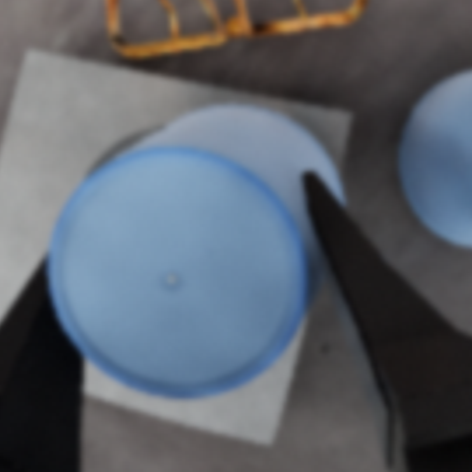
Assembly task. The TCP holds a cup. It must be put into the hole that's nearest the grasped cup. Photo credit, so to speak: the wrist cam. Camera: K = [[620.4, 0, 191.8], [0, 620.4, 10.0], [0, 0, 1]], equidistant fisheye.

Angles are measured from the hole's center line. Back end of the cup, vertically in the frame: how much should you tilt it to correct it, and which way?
5°, up

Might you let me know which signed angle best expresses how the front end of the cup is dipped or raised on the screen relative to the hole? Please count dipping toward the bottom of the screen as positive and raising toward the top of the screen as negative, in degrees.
-5°

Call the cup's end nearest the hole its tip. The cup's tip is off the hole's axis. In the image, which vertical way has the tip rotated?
Up

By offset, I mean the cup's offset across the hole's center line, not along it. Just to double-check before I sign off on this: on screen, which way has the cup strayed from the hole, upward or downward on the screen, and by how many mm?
Upward, 7.1 mm

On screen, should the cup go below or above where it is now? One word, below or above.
below

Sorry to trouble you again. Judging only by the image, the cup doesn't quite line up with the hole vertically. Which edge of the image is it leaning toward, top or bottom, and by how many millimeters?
Top, 7.1 mm

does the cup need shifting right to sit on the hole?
no

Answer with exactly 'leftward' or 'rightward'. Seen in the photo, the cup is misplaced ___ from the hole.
rightward

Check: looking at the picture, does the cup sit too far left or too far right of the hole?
Too far right
